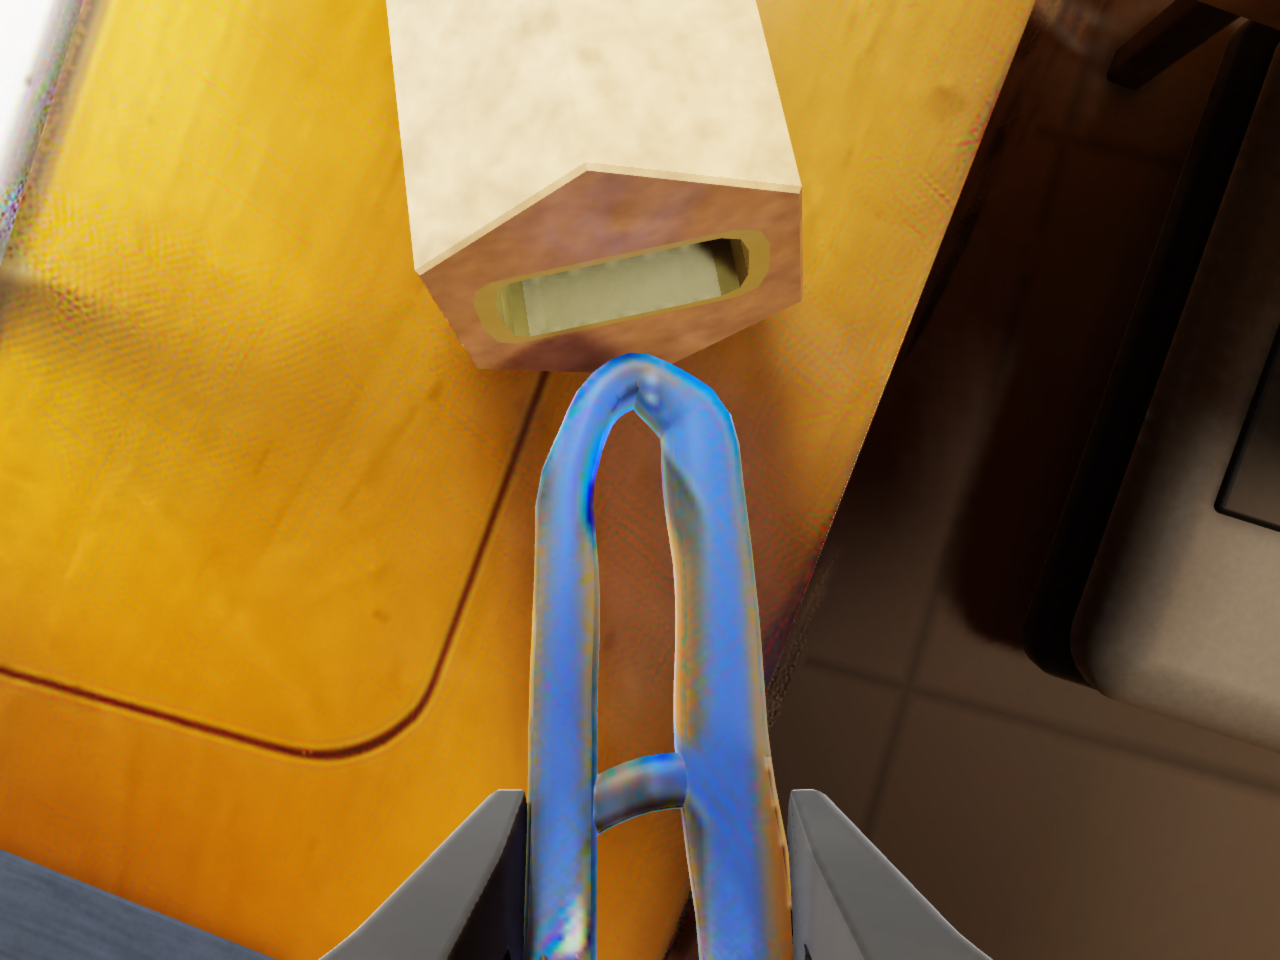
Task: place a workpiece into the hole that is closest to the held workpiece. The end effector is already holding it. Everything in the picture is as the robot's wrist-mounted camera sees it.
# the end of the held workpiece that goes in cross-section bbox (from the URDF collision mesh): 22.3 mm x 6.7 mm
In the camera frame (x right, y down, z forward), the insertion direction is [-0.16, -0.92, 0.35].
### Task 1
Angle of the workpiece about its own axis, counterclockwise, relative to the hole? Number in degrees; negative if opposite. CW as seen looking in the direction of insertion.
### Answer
-8
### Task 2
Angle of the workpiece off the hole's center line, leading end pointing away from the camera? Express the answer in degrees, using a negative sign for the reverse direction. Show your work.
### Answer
If it were straight, the workpiece would be seen about 64° from end-on
It's seen about 70° from end-on
Its back end leans 70 - 64 = 6° away from the camera, so its leading end points toward the camera
So: -6
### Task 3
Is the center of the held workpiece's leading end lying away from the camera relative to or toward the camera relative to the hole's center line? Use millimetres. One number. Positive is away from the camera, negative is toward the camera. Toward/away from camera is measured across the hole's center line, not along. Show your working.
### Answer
Leading end at (636, 359), hole at (623, 289)
Gap along the axis ≈ 8.5 mm
Pushed straight in, it lands at (624, 289)
Its miss has a component of 0.8 px away from the camera
Scale that way ≈ 4.61 px/mm
Offset = 0.8 / 4.61 = 0.2 mm
So: 0.2
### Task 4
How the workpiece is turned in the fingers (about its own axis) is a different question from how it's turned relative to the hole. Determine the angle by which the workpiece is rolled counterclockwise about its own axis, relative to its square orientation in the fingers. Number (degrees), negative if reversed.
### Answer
-1
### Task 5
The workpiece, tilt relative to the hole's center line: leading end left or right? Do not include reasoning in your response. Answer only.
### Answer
Right
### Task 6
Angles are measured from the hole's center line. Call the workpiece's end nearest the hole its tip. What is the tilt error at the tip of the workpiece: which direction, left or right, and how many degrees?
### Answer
Right, 8°
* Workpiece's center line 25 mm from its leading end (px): (641, 592)
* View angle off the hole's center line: 60°
